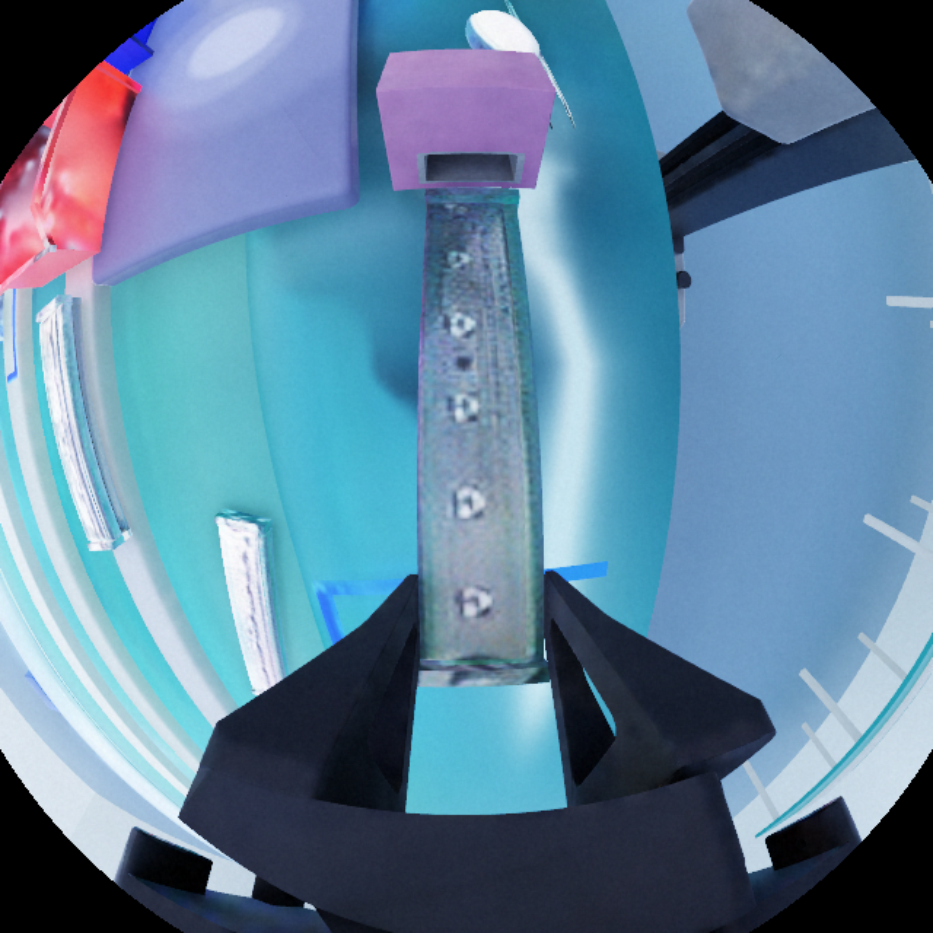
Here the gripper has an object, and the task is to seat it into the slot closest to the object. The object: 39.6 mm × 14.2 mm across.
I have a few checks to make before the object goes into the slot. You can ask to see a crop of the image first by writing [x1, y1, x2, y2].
[150, 40, 690, 580]
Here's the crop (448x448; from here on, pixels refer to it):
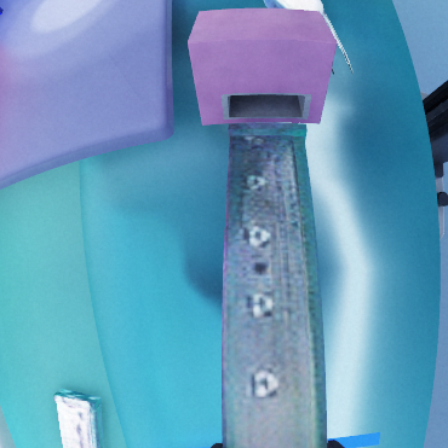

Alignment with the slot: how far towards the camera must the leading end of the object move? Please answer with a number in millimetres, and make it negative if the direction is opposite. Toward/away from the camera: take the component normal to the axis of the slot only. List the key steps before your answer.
Leading end at x=267, y=131, slot at x=266, y=105
Gap along the axis ≈ 21.1 mm
Pushed straight in, it lands at x=265, y=109
Its miss has a component of 3.7 px farther from the camera
Scale that way ≈ 1.31 px/mm
Offset = 3.7 / 1.31 = 2.8 mm
So: 2.8

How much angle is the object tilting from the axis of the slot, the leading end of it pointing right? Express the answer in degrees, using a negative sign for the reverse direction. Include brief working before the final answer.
Leading end at x=267, y=131
50 mm back along its center line: x=269, y=201
If it were straight, that would be at x=272, y=201
The difference has a component of 2.4 px left
At about 2.27 px/mm, that's 2.4 / 2.27 = 1.1 mm
Its back end leans asin(1.1 / 50) = 1° that way, so its leading end points right
So: 1

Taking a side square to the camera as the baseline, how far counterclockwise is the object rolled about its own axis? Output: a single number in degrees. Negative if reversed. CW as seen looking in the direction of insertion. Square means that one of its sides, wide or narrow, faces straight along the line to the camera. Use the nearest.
-3

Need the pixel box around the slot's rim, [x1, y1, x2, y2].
[227, 95, 305, 117]

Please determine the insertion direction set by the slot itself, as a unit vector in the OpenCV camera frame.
[-0.04, -0.99, 0.16]

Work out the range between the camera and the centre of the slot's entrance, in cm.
19.3 cm

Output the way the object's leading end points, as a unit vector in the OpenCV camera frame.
[-0.01, -0.99, 0.16]
